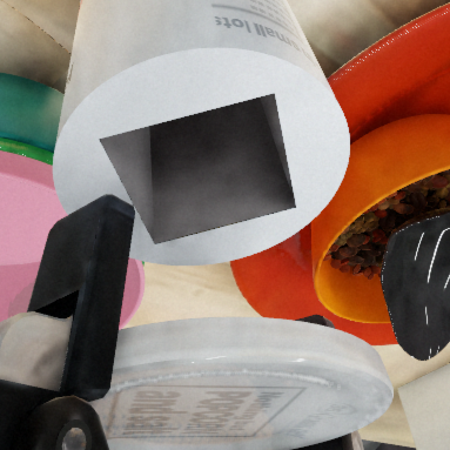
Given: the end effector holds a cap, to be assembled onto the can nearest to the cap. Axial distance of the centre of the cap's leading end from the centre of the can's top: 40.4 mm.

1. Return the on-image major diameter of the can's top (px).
299 px

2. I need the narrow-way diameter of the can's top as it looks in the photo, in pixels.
214 px

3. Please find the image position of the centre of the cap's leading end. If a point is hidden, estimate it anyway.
[212, 386]

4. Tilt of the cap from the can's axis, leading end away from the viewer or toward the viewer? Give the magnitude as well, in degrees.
toward, 7°

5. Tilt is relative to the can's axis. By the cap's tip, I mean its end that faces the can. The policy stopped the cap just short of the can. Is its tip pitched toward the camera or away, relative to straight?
Its tip is pitched toward the camera.

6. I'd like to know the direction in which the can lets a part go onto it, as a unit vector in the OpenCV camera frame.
[-0.17, -0.65, 0.74]

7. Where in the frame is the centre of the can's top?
[208, 176]

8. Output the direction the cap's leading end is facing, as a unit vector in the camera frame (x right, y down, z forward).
[-0.06, -0.74, 0.66]

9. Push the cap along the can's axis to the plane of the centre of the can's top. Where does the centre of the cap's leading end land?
[195, 246]

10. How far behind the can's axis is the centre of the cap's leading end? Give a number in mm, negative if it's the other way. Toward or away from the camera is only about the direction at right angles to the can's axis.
27

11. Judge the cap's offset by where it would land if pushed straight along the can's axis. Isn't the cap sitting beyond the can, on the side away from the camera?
Yes

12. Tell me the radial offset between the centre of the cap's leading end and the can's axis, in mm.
28 mm

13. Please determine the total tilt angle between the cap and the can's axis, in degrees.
9°
